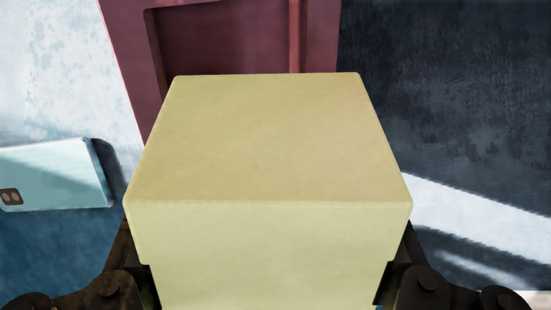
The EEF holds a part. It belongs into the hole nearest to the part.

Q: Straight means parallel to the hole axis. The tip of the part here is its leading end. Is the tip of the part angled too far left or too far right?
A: Too far right

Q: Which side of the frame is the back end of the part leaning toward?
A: Left

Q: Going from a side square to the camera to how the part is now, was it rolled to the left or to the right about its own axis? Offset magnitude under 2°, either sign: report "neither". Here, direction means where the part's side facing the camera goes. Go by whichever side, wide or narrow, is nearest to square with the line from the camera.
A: neither

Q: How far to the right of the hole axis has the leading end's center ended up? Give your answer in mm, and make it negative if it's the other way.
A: 5

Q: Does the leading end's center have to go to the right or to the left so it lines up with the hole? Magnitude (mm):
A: Left, 5 mm

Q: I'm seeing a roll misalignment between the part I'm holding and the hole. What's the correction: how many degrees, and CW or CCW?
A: 3° CCW

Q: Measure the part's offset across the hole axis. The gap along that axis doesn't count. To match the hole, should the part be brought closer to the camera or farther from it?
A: Closer

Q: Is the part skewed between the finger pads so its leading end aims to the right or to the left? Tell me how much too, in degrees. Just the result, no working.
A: 0°
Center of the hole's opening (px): [233, 79]
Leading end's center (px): [264, 147]
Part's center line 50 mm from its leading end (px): [267, 235]
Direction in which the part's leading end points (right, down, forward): [-0.04, -0.62, 0.79]
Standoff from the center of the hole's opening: 38 mm
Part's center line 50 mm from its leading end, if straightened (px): [291, 232]
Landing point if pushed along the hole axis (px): [251, 105]
